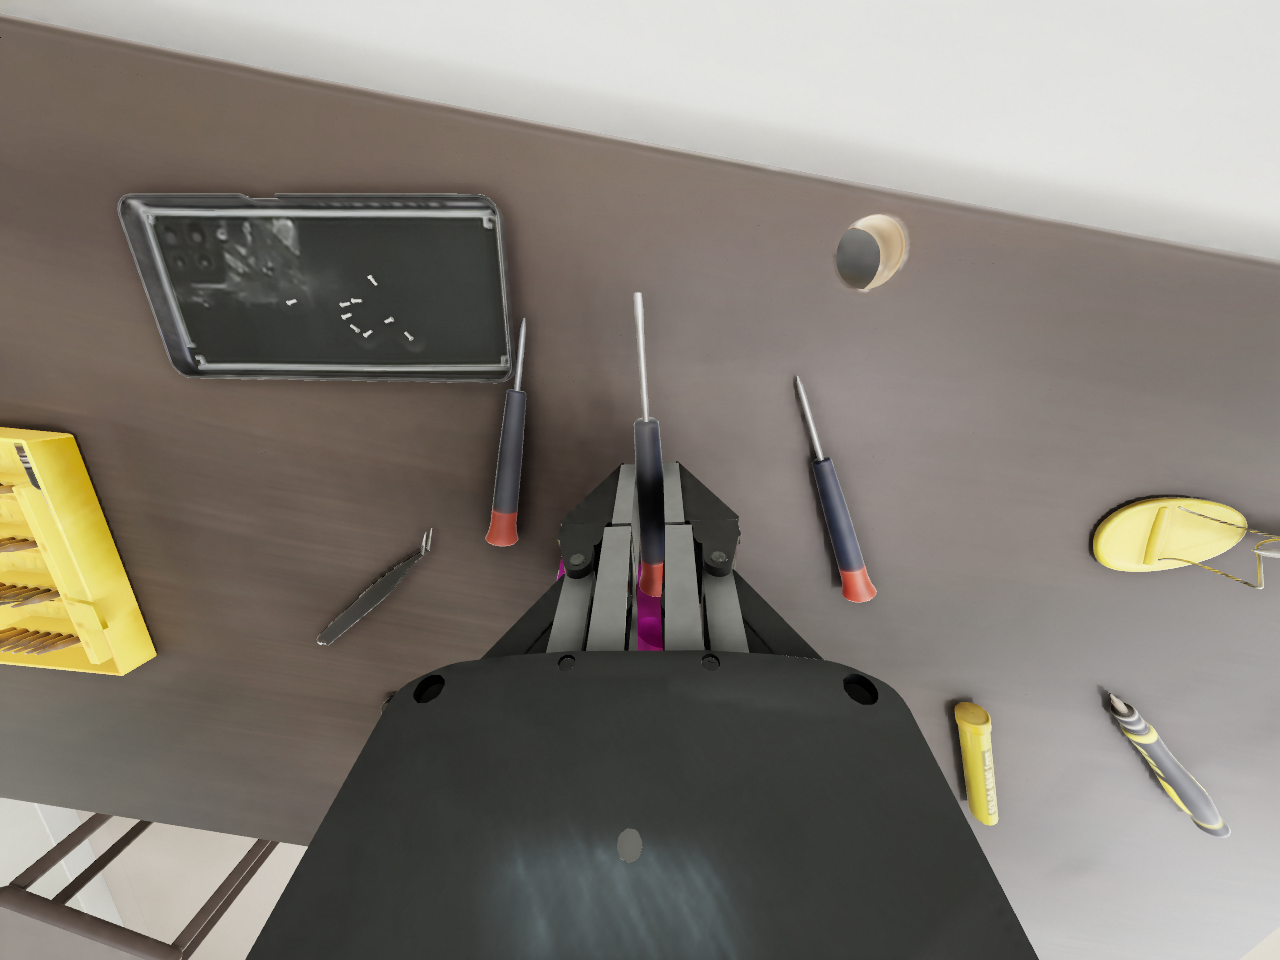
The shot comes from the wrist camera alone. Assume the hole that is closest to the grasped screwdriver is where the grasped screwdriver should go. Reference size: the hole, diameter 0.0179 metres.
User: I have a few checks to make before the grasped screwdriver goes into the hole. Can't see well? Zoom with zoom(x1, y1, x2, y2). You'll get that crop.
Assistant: zoom(560, 480, 790, 710)
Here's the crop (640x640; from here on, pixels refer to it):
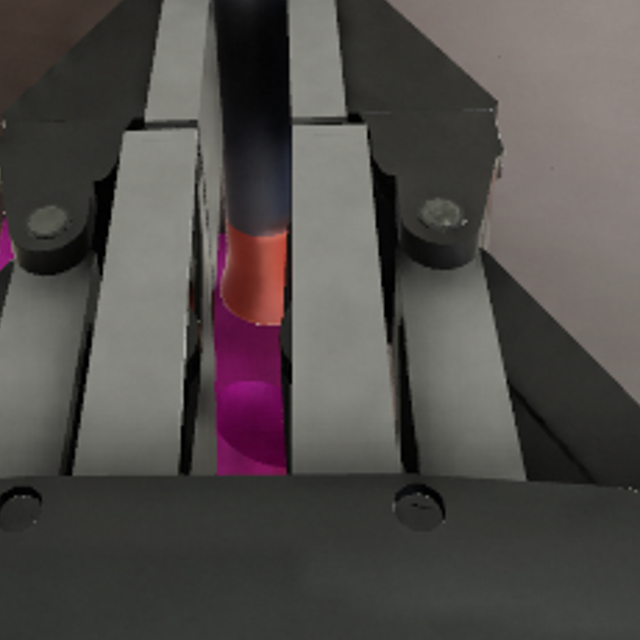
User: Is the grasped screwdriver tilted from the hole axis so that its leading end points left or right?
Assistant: Right
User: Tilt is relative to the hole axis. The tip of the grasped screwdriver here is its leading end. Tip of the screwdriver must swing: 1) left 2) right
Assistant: 1
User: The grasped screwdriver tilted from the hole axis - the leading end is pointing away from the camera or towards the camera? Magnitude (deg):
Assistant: Away, 16°
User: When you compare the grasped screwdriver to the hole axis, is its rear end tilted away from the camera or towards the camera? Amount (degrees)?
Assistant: Towards, 16°
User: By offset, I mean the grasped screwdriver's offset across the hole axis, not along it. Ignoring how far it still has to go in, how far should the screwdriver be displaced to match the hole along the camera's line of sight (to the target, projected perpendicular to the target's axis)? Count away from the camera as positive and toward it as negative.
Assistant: -17.4 mm
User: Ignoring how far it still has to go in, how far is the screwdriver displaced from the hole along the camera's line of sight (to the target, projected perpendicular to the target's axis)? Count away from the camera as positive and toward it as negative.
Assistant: +17.4 mm
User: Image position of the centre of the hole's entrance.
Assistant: (268, 422)
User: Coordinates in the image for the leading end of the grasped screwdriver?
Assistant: (269, 290)
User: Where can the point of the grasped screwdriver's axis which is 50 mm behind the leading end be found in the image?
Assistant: (252, 33)
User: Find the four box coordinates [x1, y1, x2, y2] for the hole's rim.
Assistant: [210, 381, 325, 467]
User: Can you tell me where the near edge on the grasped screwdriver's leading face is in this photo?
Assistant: (260, 327)
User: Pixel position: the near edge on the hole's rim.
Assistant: (256, 461)
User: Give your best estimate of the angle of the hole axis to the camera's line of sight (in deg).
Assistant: 52°
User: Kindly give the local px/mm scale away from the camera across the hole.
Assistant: 4.3
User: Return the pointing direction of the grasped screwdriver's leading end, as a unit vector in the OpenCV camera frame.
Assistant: [0.07, 0.86, 0.50]
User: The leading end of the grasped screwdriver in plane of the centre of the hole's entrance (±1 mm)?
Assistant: No
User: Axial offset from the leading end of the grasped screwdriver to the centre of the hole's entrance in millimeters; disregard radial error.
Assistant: 10.8 mm
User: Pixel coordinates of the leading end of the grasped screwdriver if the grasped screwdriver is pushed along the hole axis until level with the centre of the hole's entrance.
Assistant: (252, 343)
